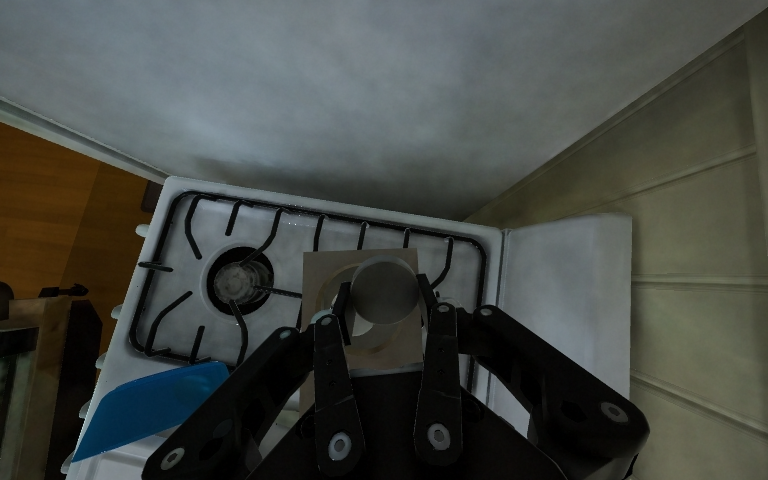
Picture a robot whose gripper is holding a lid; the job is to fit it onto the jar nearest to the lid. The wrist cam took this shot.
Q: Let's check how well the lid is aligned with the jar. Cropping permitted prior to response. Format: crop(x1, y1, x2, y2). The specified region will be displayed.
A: crop(300, 230, 470, 400)
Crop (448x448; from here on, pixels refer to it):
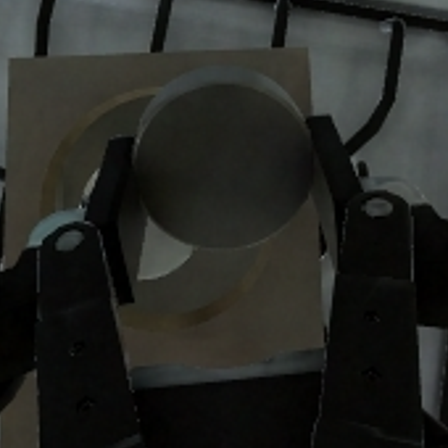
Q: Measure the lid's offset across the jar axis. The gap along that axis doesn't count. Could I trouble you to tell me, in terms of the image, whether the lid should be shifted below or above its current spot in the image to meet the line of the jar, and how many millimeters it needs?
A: Below, 22.4 mm
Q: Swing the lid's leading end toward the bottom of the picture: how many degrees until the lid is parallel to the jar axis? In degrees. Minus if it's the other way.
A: 20
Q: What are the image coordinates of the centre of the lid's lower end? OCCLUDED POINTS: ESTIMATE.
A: (221, 147)
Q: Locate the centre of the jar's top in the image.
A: (141, 214)
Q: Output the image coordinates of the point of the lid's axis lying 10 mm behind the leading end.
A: (223, 163)
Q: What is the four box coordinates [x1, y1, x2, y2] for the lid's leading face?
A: [136, 64, 306, 225]
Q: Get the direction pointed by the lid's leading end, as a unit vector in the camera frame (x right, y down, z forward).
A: [-0.03, -0.20, 0.98]
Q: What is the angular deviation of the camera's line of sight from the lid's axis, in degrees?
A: 23°
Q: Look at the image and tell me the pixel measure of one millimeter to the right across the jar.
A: 3.2
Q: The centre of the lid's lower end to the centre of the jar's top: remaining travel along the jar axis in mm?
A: Can't tell exactly when looking along the axis: about 15 to 36 mm. A look from the side would help.
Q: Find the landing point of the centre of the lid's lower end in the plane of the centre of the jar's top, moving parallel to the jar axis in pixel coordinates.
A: (224, 141)
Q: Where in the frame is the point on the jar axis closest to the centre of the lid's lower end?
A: (121, 235)
